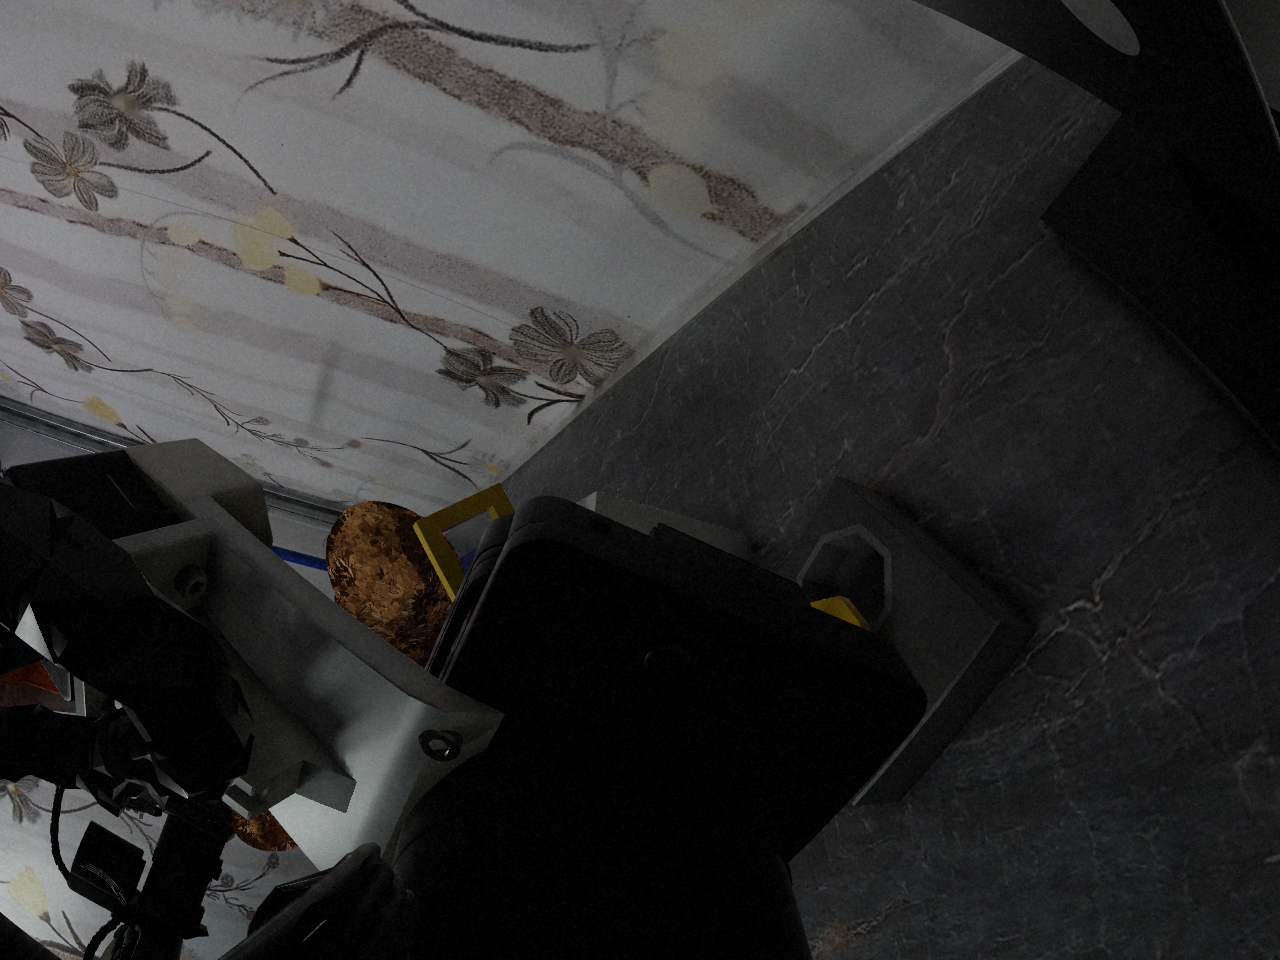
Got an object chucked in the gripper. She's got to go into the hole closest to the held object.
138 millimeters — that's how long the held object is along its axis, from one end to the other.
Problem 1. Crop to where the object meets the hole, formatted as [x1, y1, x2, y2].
[680, 460, 1100, 880]
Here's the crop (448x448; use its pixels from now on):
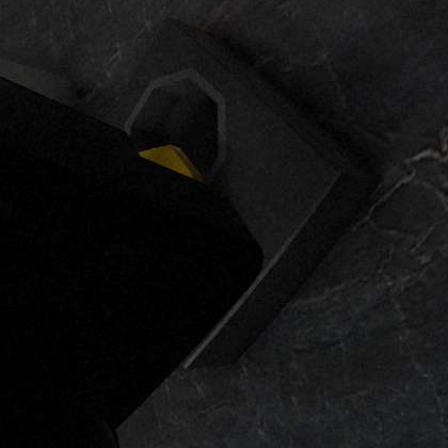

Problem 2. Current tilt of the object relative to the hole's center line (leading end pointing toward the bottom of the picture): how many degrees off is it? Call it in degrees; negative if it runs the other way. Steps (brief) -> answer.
Leading end at (157, 209)
10 mm back along its center line: (134, 203)
If it were straight, that would be at (135, 206)
The difference has a component of 3.0 px toward the top of the picture
At about 3.26 px/mm, that's 3.0 / 3.26 = 0.9 mm
Its rear end leans asin(0.9 / 10) = 5° that way, so its leading end points toward the bottom of the picture
Answer: 5

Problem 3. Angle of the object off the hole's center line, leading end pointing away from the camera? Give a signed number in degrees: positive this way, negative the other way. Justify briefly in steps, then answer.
If it were straight, the object would be seen about 44° from end-on
It's seen about 48° from end-on
Its rear end leans 48 - 44 = 4° further from the camera, so its leading end points nearer to the camera
Answer: -4

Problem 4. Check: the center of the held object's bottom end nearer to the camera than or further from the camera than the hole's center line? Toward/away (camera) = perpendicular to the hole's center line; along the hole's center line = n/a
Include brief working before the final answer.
Leading end at (157, 209), hole at (171, 140)
Gap along the axis ≈ 5.9 mm
Pushed straight in, it lands at (170, 211)
Its miss has a component of 13.2 px nearer to the camera
Scale that way ≈ 2.21 px/mm
Offset = 13.2 / 2.21 = 6.0 mm
Answer: nearer

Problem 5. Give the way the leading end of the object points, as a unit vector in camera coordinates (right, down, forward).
[0.86, 0.35, 0.36]

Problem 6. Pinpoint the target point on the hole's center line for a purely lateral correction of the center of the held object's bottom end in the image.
(159, 137)
